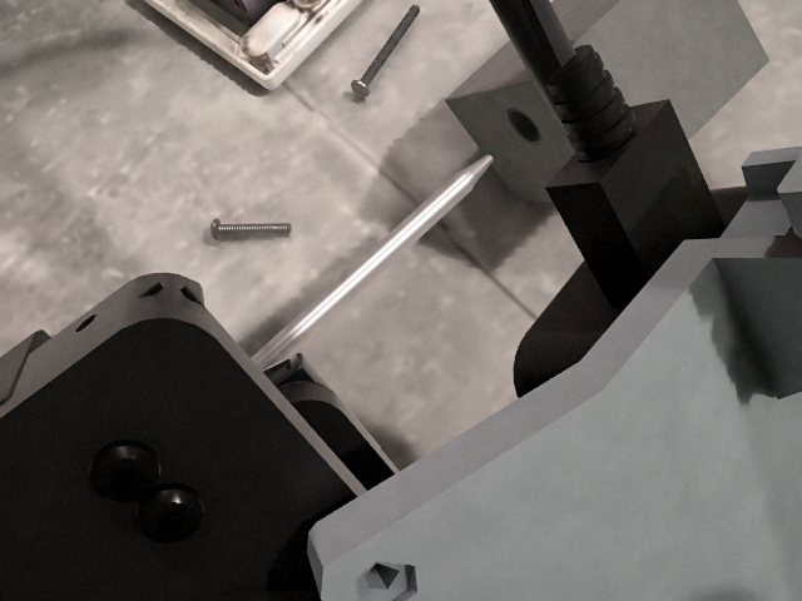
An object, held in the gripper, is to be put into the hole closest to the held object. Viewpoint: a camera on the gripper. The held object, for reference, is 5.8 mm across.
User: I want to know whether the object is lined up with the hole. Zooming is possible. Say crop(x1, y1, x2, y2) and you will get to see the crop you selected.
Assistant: crop(420, 70, 600, 250)
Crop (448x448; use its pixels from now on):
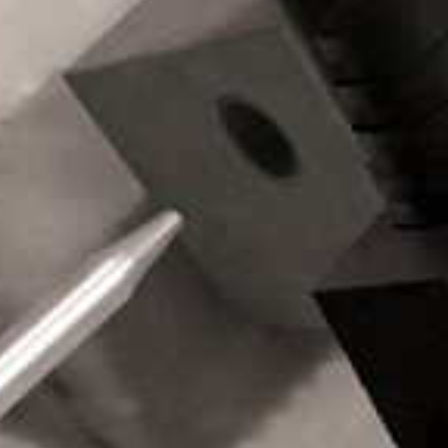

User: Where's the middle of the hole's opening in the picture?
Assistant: (259, 140)

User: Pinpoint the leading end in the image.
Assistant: (173, 218)

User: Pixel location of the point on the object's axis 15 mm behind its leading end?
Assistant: (72, 310)

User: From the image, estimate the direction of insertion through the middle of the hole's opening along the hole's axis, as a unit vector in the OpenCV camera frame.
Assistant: [0.71, -0.68, 0.15]

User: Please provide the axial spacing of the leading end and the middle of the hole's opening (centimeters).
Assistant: 1.24 cm

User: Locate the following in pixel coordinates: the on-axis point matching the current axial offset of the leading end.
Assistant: (174, 220)

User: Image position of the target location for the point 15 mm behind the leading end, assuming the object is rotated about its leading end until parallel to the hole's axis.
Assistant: (69, 317)

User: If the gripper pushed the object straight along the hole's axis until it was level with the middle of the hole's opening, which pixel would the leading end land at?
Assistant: (259, 138)

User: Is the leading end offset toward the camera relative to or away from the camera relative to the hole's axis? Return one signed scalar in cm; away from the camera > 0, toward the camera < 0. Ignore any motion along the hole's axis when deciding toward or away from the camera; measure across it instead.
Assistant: -0.01

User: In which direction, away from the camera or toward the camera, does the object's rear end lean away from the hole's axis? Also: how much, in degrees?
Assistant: Toward, 7.4 degrees

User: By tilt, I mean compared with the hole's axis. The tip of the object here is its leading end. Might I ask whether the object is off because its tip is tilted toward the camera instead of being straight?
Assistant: No
